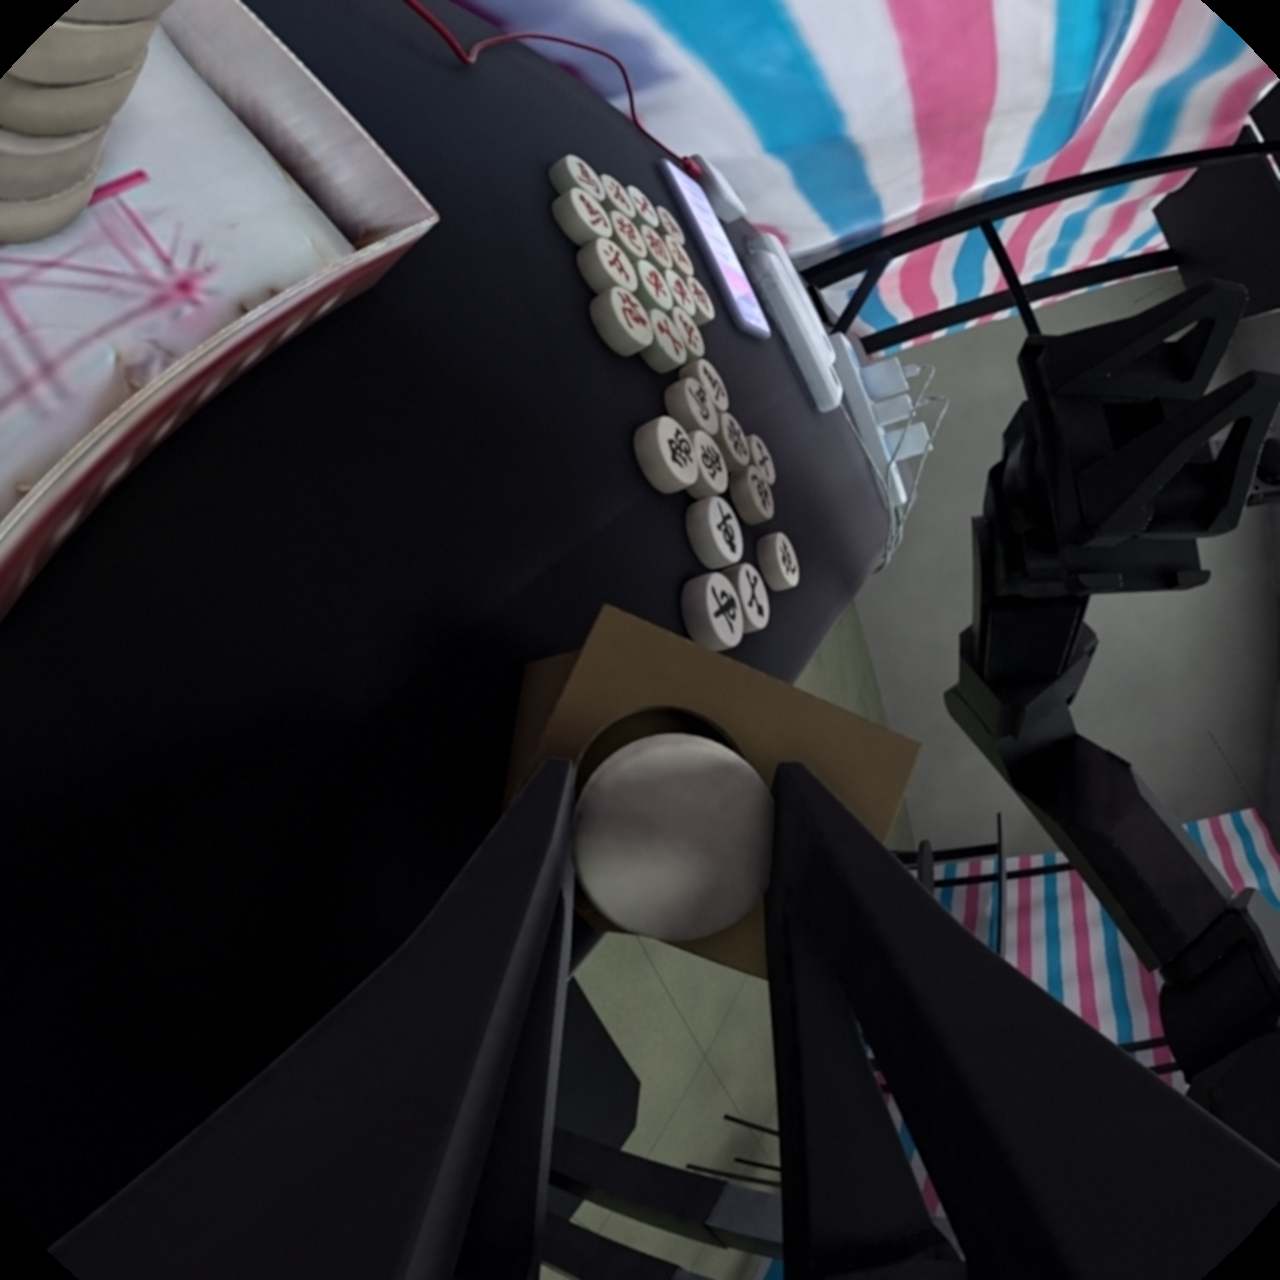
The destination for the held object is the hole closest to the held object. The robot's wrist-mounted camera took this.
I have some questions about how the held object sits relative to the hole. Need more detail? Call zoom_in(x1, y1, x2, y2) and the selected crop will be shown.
zoom_in(470, 590, 890, 1010)
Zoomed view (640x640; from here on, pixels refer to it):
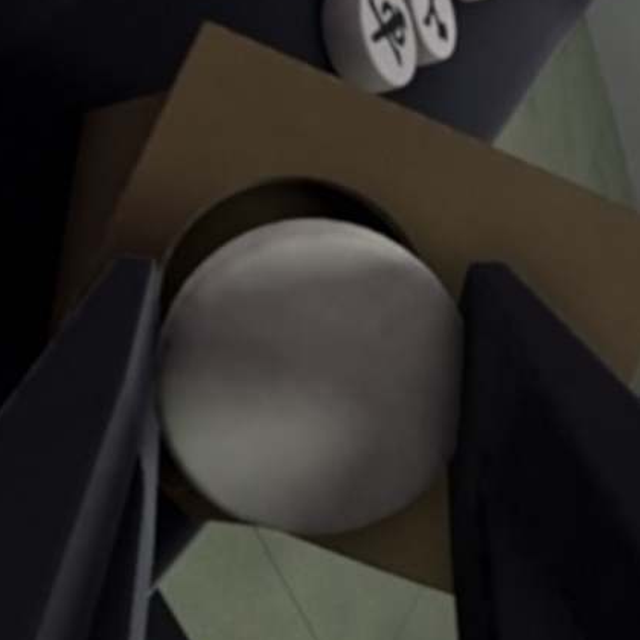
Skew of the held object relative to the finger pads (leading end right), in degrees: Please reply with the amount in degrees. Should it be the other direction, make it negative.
0
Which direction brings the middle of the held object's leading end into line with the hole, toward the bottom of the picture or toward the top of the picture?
up
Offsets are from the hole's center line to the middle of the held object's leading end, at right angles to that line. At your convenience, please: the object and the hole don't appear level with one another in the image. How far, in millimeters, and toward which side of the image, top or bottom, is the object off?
Toward the bottom, 3.8 mm
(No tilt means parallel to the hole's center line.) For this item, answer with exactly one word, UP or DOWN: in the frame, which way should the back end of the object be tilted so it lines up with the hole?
UP
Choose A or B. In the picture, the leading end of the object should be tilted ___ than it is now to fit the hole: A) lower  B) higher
A
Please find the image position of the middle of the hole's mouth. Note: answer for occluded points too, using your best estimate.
[291, 316]
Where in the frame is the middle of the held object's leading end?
[307, 360]
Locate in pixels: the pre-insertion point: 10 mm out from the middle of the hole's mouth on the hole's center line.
[294, 323]
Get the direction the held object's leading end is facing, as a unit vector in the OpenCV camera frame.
[-0.01, 0.07, 1.00]
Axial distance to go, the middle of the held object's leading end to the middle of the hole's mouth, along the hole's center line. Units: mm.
Hard to tell from nearly end-on: about 0 to 9 mm. A look from the side would settle it.
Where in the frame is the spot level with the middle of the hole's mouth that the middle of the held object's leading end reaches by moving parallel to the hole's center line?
[305, 354]
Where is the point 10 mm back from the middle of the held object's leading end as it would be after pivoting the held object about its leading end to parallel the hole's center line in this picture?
[313, 374]
